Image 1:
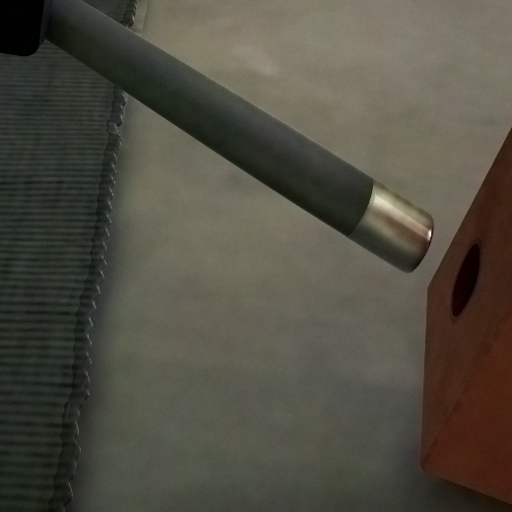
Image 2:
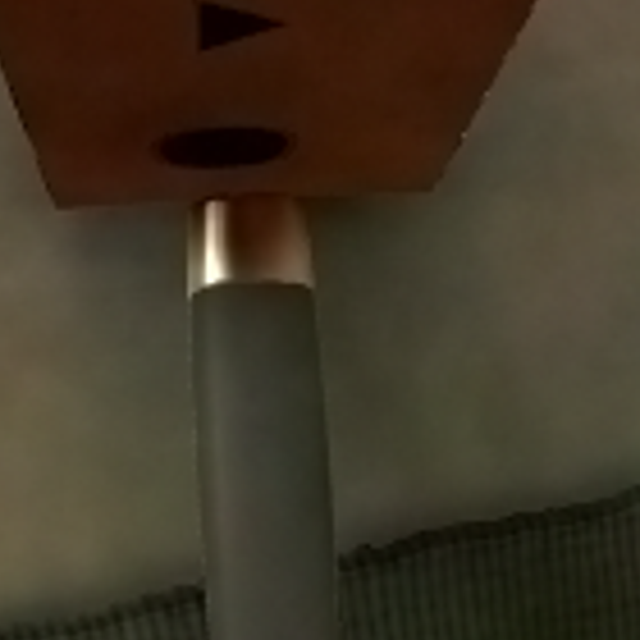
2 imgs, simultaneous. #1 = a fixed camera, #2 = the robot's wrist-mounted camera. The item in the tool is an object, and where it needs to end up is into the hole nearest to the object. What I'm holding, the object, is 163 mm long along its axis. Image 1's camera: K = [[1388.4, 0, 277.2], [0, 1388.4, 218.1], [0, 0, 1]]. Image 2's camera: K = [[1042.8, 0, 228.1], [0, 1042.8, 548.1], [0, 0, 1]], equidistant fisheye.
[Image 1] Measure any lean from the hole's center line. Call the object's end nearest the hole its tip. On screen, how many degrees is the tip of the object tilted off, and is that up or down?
8°, down
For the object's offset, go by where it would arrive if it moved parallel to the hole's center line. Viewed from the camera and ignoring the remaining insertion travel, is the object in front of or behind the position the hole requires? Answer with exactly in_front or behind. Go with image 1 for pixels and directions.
in_front
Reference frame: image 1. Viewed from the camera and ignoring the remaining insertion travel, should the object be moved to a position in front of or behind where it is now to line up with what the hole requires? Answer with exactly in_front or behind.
behind
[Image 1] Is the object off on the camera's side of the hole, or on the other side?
the camera's side
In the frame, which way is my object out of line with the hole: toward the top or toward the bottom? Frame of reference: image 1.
top
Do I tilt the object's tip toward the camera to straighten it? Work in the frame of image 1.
Yes.
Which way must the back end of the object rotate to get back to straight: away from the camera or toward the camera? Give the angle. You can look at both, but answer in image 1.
Away from the camera, 4°
